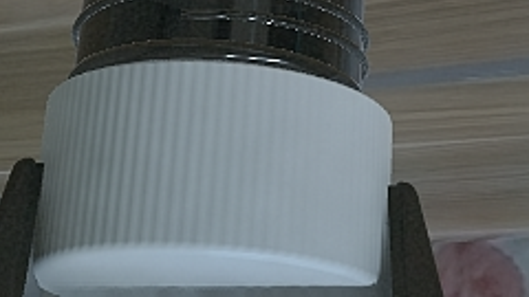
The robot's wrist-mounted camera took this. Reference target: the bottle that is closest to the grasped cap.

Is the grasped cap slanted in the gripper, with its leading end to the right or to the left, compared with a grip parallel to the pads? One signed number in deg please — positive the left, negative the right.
0

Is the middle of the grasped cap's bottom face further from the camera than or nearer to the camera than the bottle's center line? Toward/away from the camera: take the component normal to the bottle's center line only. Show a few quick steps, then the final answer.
Leading end at [219, 118], bottle at [215, 108]
Gap along the axis ≈ 1.8 mm
Pushed straight on, it lands at [220, 102]
Its miss has a component of 6.0 px nearer to the camera
Scale that way ≈ 2.86 px/mm
Offset = 6.0 / 2.86 = 2.1 mm
So: nearer

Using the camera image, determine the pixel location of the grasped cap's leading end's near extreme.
[224, 60]

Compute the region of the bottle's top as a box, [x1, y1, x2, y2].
[66, 54, 365, 152]
